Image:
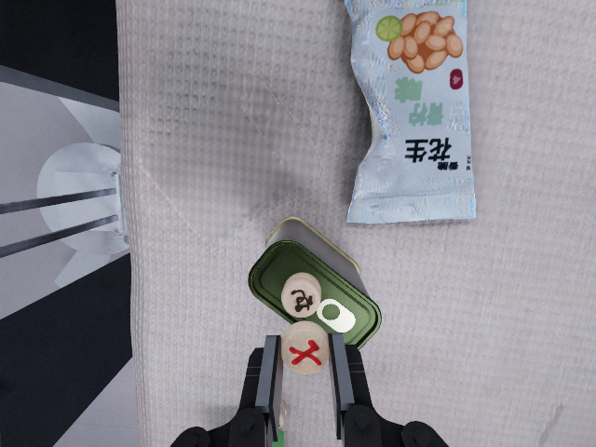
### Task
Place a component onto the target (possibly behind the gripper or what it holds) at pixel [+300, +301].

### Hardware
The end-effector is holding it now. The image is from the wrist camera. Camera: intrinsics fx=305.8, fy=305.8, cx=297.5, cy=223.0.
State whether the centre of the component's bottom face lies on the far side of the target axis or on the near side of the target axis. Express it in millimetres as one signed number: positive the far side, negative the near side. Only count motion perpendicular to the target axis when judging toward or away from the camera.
5.8
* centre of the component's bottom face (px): (305,341)
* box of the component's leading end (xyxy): [282, 319, 328, 363]
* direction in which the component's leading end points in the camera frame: [0.03, -0.13, 0.99]
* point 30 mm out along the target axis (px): (299,327)
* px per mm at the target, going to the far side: 1.5
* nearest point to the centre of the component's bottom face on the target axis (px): (299,331)
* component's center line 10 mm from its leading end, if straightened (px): (305,354)
